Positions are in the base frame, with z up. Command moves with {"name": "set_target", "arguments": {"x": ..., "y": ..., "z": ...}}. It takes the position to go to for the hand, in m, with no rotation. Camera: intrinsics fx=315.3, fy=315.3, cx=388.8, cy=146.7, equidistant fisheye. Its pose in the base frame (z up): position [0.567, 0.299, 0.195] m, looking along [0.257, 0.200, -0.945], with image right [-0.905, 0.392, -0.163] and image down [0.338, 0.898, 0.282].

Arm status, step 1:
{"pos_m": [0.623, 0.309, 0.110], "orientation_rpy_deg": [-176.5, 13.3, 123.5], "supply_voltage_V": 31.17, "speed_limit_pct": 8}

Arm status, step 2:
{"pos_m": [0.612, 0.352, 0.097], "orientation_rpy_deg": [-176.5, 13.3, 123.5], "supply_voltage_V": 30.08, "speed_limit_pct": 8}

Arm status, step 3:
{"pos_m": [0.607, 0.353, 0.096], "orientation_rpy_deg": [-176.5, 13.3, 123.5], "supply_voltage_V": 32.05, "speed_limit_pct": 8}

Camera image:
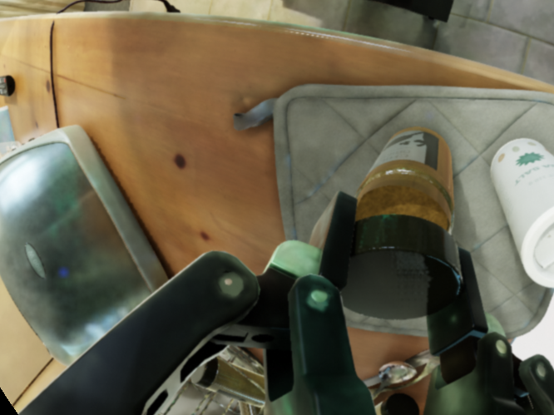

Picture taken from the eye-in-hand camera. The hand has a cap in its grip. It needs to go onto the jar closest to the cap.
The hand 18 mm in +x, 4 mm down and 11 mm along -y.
{"name": "set_target", "arguments": {"x": 0.625, "y": 0.342, "z": 0.092}}
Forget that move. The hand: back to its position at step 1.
{"name": "set_target", "arguments": {"x": 0.623, "y": 0.309, "z": 0.110}}
